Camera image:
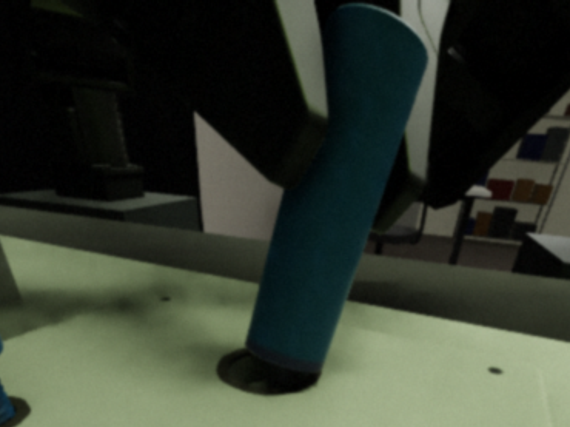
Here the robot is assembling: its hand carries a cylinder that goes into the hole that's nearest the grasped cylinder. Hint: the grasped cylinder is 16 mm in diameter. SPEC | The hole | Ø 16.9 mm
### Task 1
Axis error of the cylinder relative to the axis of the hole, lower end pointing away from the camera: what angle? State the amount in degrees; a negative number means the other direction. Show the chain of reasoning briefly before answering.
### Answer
If it were straight, the cylinder would be seen about 65° from end-on
It's seen about 78° from end-on
Its upper end leans 78 - 65 = 13° away from the camera, so its lower end points toward the camera
=> -13
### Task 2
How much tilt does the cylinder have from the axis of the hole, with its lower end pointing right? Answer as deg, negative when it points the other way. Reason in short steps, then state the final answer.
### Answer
Lower end at (283, 357)
30 mm back along its center line: (334, 187)
If it were straight, that would be at (289, 173)
The difference has a component of 48.4 px right
At about 6.25 px/mm, that's 48.4 / 6.25 = 7.7 mm
Its upper end leans asin(7.7 / 30) = 15° that way, so its lower end points left
=> -15
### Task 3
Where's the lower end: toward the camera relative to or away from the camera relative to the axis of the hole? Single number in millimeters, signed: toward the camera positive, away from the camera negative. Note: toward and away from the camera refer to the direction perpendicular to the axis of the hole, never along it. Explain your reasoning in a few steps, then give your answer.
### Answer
Lower end at (283, 357), hole at (269, 367)
Gap along the axis ≈ 3.6 mm
Pushed straight in, it lands at (283, 373)
Its miss has a component of 6.1 px toward the camera
Scale that way ≈ 2.24 px/mm
Offset = 6.1 / 2.24 = 2.7 mm
=> 2.7
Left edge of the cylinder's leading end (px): (244, 345)
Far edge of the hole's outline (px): (270, 349)
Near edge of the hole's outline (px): (268, 387)
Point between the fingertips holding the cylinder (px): (355, 197)
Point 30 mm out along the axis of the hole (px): (270, 198)
